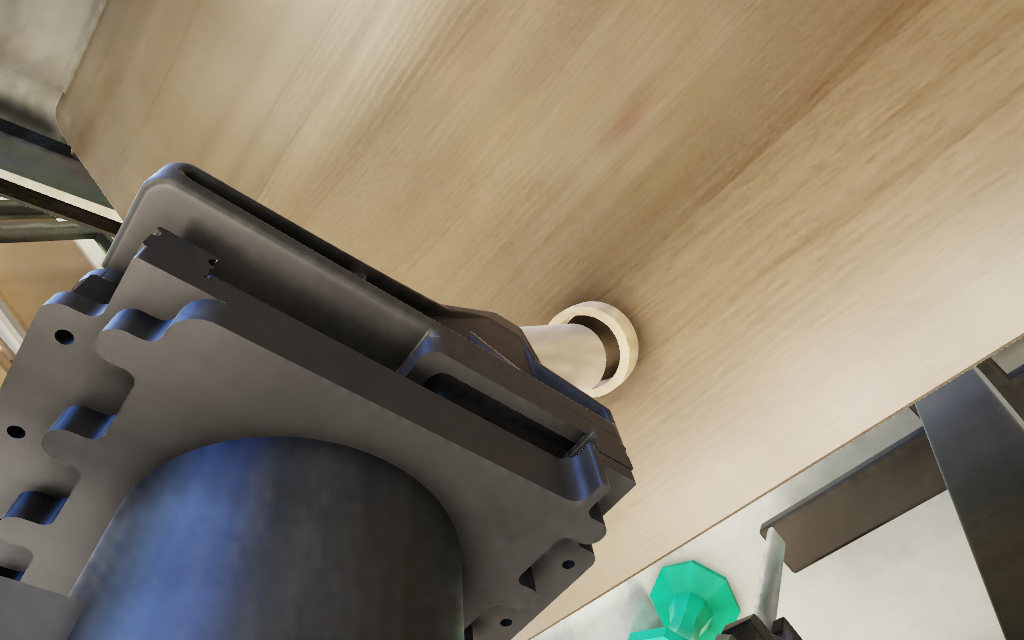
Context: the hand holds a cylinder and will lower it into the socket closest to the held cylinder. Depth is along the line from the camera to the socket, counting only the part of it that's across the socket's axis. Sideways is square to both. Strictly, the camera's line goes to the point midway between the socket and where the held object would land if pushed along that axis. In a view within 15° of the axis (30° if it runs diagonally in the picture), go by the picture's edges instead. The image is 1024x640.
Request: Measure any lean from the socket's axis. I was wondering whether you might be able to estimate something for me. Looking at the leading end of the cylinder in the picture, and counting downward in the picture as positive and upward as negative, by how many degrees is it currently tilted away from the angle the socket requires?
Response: +8°
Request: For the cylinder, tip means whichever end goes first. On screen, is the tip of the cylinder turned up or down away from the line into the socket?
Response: down
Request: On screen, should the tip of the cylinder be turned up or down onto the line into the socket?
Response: up
